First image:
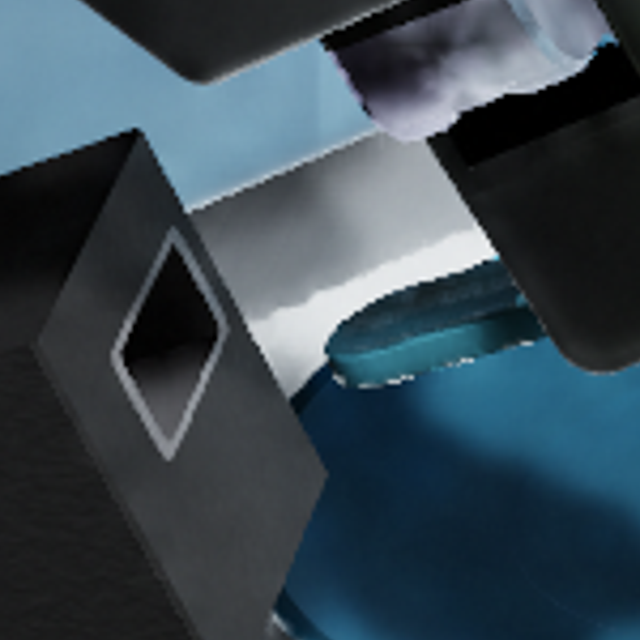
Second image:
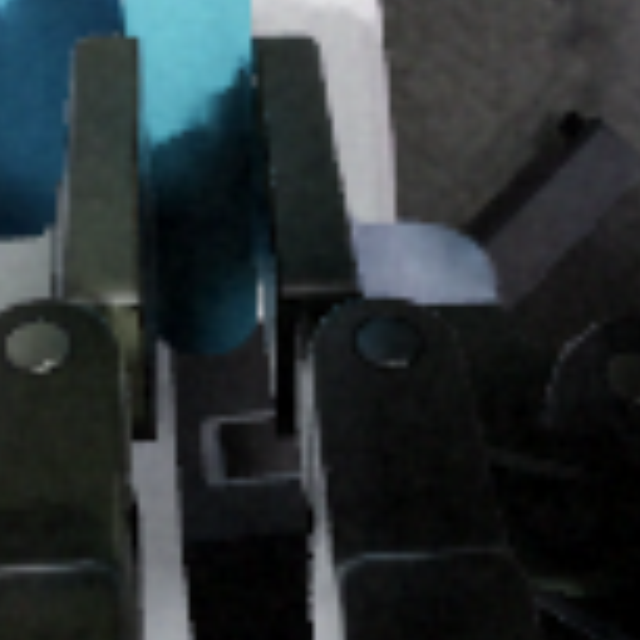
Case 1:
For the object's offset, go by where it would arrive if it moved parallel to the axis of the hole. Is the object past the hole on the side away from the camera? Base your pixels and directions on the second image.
Yes

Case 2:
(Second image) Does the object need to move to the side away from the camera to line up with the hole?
No

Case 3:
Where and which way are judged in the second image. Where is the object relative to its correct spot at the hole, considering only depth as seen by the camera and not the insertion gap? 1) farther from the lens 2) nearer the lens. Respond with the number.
1

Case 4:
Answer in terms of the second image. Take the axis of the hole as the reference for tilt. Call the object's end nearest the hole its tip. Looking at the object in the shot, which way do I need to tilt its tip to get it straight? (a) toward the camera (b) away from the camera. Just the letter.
b

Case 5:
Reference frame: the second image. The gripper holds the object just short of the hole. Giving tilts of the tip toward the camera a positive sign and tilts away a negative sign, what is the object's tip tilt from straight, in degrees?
+2°

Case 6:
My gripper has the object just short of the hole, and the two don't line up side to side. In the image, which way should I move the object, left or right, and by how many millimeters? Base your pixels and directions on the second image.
Right, 10 mm

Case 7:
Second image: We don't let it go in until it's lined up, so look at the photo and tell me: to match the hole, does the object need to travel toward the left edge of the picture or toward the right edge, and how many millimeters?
Toward the right edge, 10 mm
